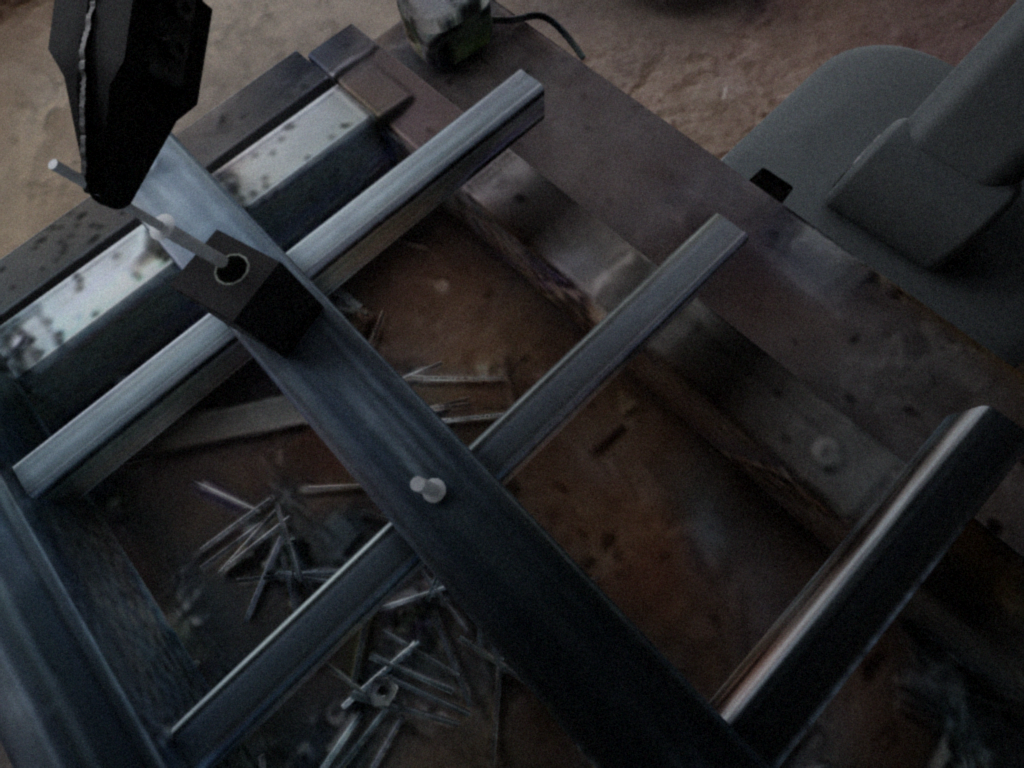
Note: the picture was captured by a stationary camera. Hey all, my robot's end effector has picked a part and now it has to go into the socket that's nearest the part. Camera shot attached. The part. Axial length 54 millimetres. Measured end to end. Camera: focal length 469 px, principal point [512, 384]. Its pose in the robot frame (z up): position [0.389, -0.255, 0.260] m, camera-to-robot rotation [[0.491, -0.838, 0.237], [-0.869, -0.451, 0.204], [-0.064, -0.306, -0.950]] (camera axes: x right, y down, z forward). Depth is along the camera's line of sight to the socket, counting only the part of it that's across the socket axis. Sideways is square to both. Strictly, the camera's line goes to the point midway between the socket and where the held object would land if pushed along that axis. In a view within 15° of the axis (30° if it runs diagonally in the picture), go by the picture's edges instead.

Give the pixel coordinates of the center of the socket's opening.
[231, 269]
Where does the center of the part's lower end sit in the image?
[222, 261]
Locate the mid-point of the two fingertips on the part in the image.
[107, 214]
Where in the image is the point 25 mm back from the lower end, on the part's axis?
[159, 225]
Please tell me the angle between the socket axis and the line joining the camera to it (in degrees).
45
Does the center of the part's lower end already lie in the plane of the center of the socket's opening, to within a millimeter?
yes
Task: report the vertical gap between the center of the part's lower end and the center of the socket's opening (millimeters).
0.9
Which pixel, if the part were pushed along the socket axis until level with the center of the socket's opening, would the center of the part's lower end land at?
[224, 263]
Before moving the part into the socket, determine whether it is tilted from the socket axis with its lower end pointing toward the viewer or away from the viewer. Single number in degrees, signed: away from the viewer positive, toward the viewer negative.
-1
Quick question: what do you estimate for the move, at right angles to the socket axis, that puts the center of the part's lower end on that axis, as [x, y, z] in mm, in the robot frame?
[-0.6, -4.1, 0.0]
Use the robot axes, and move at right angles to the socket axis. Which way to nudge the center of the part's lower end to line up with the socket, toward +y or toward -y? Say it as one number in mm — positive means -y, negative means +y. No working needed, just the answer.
+4.1
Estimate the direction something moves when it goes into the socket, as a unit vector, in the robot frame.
[0.00, 0.00, -1.00]
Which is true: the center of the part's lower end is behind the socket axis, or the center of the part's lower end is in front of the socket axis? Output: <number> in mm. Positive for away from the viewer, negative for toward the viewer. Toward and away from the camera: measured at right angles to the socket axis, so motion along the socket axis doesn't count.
+4.2
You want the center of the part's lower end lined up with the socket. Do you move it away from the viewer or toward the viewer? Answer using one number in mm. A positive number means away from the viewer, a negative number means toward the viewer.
-4.2
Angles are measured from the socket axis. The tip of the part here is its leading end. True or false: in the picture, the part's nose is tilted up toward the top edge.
True
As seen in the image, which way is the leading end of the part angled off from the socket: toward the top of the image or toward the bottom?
top
